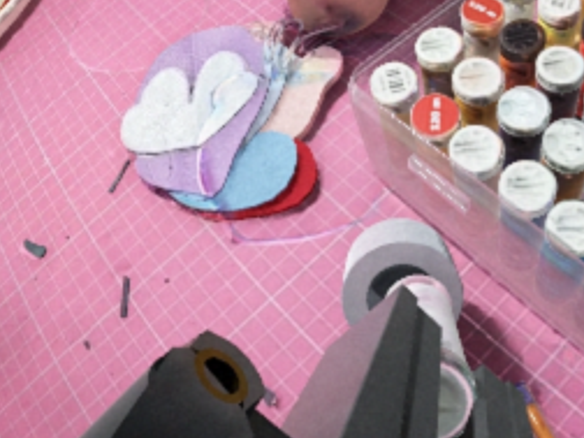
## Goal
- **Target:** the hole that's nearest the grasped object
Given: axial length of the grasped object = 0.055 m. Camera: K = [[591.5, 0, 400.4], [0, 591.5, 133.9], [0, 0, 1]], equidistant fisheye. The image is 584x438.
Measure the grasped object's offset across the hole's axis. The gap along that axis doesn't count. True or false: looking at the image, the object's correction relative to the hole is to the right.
False
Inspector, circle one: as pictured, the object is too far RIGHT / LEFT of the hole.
Right
